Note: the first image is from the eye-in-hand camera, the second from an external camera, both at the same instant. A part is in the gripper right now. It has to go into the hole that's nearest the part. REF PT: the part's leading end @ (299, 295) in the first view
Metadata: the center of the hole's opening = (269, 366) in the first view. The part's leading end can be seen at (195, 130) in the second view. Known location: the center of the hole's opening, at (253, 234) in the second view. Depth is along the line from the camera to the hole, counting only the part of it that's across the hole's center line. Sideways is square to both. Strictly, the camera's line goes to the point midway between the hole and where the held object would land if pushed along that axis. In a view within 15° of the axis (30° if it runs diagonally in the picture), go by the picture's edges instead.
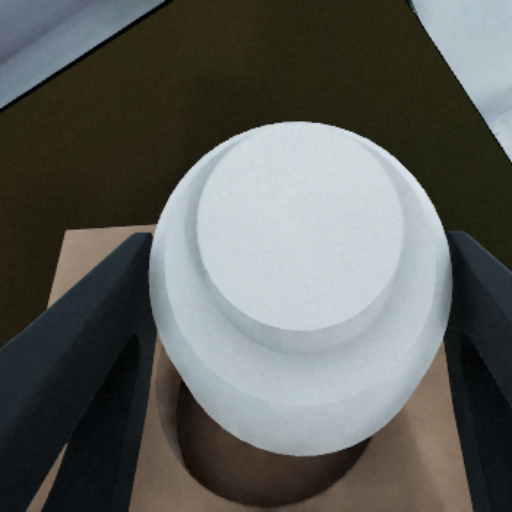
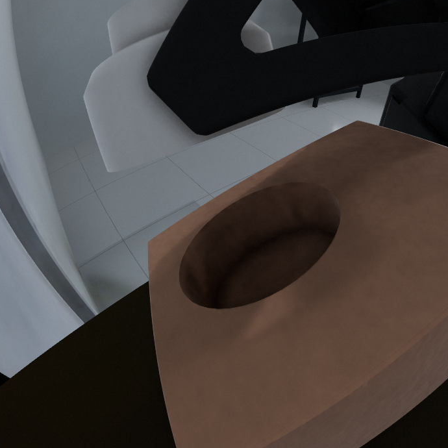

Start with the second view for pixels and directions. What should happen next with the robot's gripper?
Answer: Tilt the part's rear end 10 degrees to the left and 3 degrees toward the viewer, pivoting on its leading end. Shift the part 8 mm toward the viewer. Then push it straight in.
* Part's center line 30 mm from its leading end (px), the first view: (297, 228)
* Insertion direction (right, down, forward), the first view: [0.08, 0.69, 0.72]
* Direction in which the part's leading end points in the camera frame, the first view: [0.03, 0.55, 0.83]
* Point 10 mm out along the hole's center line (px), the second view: (237, 206)
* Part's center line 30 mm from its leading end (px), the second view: (165, 18)
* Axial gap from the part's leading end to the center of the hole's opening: 30 mm
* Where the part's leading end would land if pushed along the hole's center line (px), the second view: (245, 221)
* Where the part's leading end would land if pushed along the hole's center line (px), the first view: (309, 364)

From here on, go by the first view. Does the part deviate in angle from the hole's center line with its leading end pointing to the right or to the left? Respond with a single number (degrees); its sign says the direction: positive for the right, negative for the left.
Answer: -1
